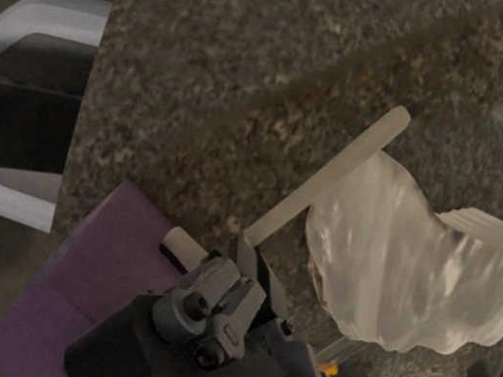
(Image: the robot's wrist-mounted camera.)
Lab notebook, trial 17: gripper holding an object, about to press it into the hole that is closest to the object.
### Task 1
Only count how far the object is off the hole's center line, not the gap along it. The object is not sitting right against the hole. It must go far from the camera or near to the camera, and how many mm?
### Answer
Far from the camera, by 11 mm.
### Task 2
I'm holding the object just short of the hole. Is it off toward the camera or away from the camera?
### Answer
It's off toward the camera.
